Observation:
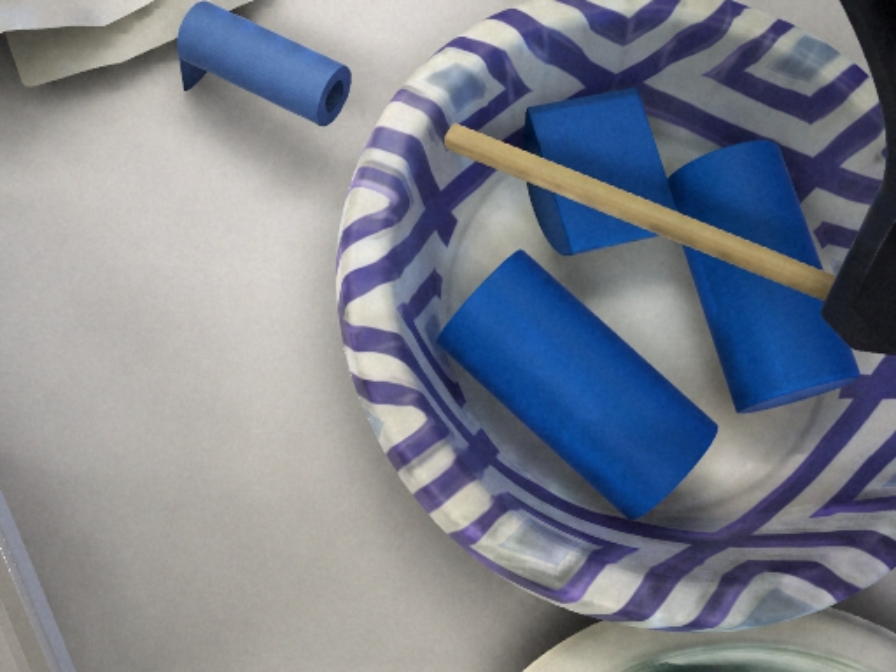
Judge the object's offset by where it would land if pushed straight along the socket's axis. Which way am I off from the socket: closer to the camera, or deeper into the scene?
Closer to the camera.
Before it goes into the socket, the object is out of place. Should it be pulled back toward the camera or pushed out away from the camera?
Pushed out
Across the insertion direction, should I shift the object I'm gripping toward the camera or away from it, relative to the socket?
I should shift it away from the camera.
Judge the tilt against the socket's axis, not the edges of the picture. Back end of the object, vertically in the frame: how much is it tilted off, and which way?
3°, up
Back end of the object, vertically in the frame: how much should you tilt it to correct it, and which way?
3°, down
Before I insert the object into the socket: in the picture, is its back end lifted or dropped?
Lifted
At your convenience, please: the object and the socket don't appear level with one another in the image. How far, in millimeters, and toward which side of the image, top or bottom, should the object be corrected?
Toward the bottom, 3.1 mm
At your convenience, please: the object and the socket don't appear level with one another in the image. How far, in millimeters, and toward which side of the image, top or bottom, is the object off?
Toward the top, 3.1 mm
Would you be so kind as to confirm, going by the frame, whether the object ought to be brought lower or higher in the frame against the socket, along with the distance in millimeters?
Lower, 3.1 mm
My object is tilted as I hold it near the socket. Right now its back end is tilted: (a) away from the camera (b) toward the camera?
b
